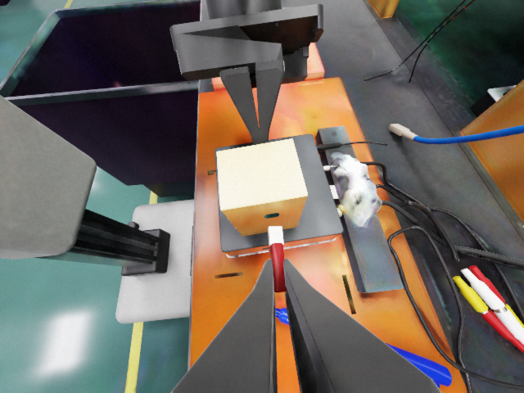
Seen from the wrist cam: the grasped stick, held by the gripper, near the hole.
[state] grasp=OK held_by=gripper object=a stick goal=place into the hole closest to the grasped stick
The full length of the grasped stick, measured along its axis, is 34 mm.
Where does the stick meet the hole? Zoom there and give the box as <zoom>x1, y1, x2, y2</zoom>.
<zoom>240, 180, 340, 280</zoom>
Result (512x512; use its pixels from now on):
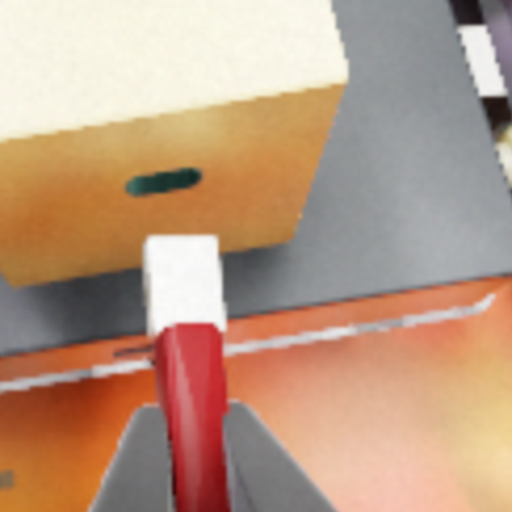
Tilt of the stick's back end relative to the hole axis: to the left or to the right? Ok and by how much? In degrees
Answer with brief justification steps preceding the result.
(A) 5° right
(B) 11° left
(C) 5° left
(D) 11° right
Leading end at [179, 240]
20 mm back along its center line: [194, 426]
If it were straight, that would be at [212, 424]
The difference has a component of 18.3 px to the left
At about 9.51 px/mm, that's 18.3 / 9.51 = 1.9 mm
Its back end leans asin(1.9 / 20) = 5° that way, so its leading end points to the right
Answer: C
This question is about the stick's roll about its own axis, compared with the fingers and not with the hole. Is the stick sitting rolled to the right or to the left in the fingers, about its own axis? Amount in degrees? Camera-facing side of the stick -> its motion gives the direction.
Hard to tell from this view: somewhere between 6° right and 34° right. A closer look or another angle would help.
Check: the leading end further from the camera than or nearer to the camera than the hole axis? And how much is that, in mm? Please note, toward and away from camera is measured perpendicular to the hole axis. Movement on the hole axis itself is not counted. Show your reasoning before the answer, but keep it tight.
Leading end at [179, 240], hole at [163, 182]
Gap along the axis ≈ 9.4 mm
Pushed straight in, it lands at [165, 162]
Its miss has a component of 19.5 px nearer to the camera
Scale that way ≈ 2.62 px/mm
Offset = 19.5 / 2.62 = 7.4 mm
Answer: nearer, 7.4 mm
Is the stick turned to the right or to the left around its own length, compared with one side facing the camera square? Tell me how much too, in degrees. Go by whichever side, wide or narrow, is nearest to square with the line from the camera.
Can't tell exactly from this view: probably between 8° left and 20° right. A closer look or another angle would help.
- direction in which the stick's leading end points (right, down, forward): [-0.05, -0.92, 0.39]
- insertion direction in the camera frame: [-0.15, -0.90, 0.40]
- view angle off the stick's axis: 76°
